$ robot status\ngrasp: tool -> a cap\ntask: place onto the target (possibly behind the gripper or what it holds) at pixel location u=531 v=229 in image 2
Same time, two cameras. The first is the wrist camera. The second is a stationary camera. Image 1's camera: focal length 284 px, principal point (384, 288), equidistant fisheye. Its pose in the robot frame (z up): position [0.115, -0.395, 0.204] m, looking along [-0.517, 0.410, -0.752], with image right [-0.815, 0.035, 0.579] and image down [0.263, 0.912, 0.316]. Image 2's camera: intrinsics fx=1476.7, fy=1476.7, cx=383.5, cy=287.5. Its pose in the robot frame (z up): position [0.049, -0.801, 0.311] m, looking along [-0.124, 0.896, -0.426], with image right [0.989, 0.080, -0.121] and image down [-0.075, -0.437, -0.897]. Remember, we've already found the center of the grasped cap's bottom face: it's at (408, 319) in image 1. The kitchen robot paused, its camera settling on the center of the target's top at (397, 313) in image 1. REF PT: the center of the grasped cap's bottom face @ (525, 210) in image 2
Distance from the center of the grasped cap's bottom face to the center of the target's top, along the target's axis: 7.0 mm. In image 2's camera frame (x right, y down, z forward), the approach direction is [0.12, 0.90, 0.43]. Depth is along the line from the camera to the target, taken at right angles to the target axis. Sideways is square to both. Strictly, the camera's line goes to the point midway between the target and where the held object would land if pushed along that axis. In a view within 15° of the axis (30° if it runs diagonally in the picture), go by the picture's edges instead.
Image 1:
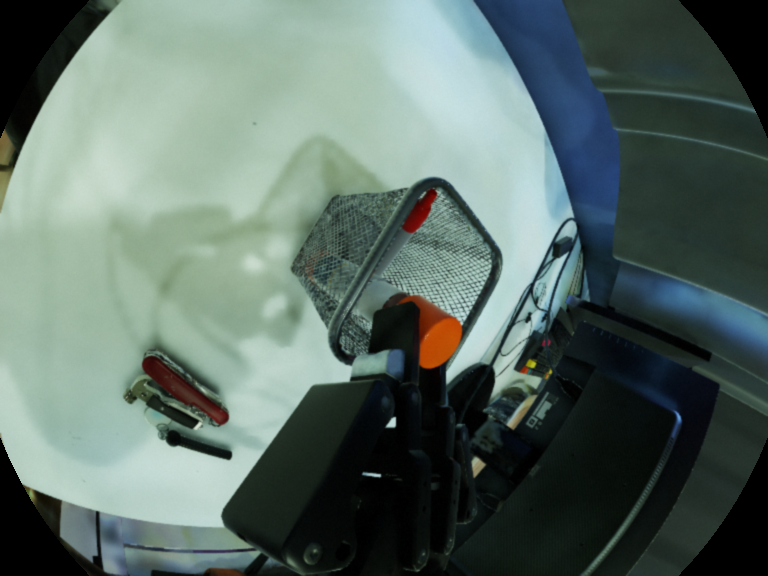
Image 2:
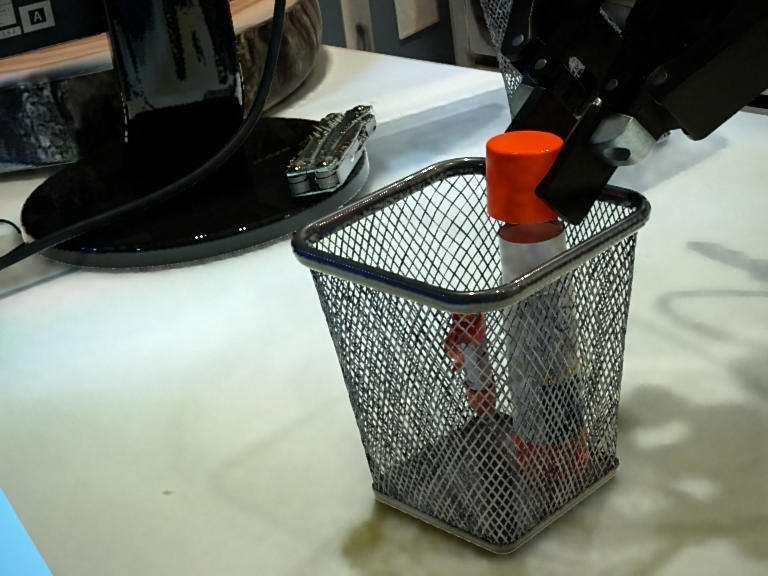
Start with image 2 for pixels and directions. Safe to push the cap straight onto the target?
No. Swing the cap's rear end 4 degrees left and 2 degrees closer to the camera, pivoting on its leading end. Move the cap 1.4 mm right and 0.8 mm closer to the camera. Then guide it straight on.
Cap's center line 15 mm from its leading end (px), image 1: (427, 333)
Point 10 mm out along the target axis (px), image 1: (410, 321)
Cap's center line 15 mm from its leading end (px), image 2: (524, 169)
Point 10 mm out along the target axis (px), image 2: (528, 203)
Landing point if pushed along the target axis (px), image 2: (527, 228)
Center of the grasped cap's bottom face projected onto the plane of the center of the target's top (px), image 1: (399, 314)

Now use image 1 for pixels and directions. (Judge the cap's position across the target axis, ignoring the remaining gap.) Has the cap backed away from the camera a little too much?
Yes

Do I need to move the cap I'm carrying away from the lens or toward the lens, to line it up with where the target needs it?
I need to move it toward the lens.

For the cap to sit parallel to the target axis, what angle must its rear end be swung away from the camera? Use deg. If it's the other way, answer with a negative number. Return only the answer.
1
